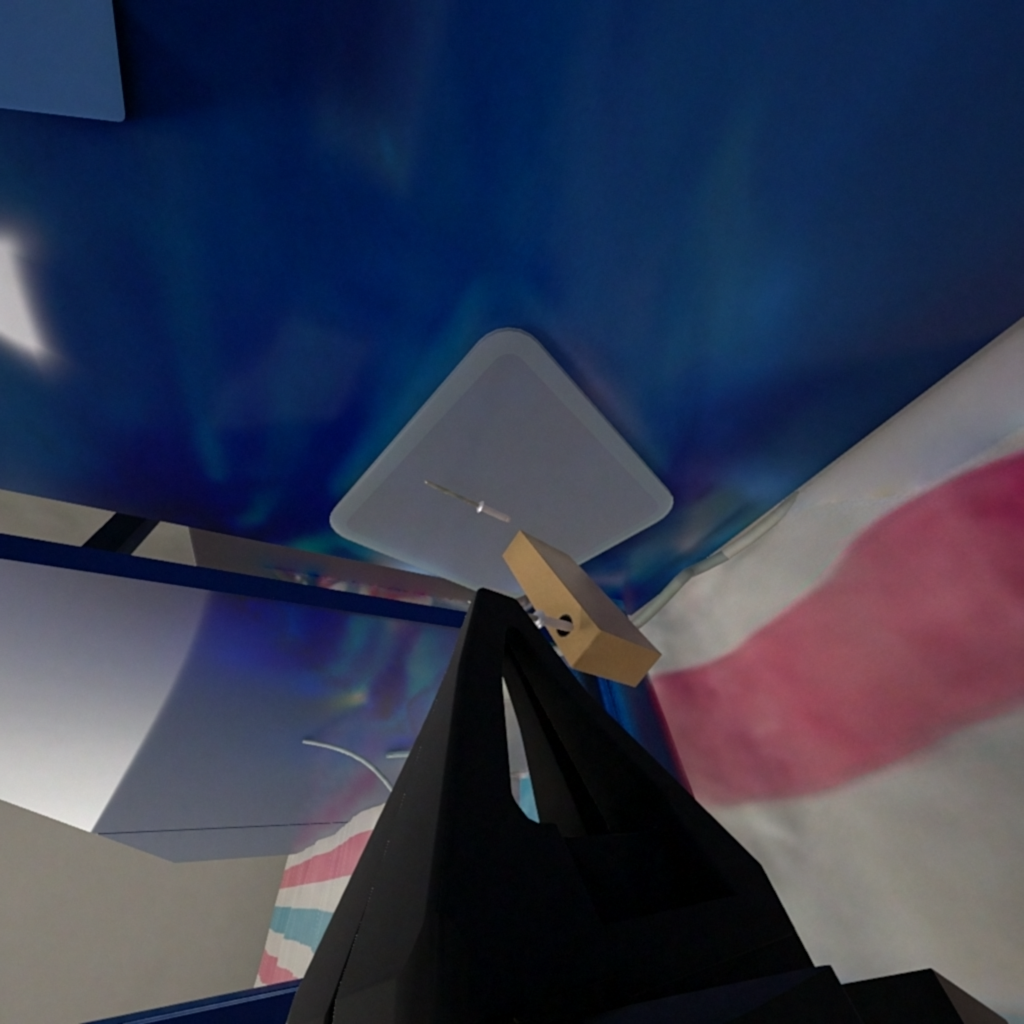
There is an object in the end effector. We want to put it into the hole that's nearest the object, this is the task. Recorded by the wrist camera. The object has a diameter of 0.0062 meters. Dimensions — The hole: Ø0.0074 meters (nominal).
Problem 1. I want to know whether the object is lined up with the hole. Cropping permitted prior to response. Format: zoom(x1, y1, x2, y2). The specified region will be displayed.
zoom(500, 570, 620, 690)
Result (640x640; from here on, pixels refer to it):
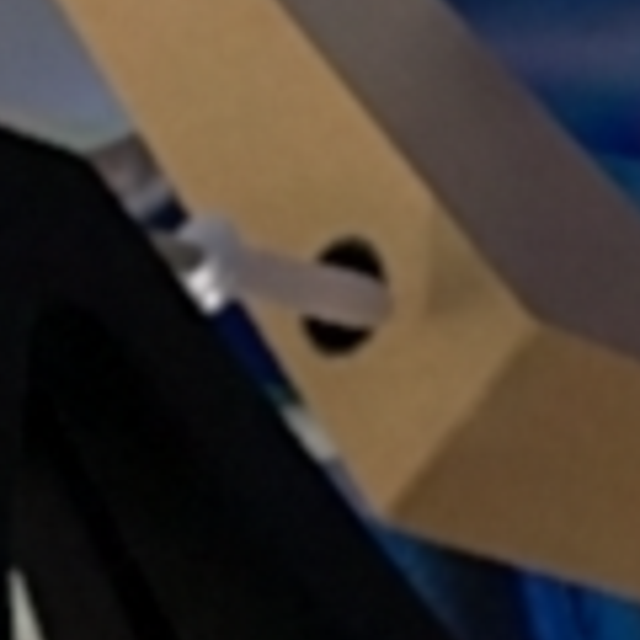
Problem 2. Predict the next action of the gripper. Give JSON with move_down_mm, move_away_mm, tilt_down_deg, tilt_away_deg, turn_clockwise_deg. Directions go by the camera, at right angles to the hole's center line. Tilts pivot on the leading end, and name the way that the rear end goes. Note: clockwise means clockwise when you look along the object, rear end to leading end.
{"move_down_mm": 0.3, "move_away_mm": 7.4, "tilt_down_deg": -4, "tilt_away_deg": 4, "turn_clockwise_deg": 0}
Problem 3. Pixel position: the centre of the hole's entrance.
(342, 296)
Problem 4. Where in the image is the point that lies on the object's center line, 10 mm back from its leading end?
(285, 282)
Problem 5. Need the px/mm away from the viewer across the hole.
9.9
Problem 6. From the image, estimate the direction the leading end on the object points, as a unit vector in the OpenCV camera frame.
[0.74, 0.35, 0.57]
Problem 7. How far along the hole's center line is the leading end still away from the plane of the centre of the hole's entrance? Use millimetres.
3 mm
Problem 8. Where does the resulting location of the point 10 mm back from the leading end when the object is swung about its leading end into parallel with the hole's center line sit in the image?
(281, 268)
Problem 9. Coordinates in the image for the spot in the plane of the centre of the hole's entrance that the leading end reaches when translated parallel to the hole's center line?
(415, 319)
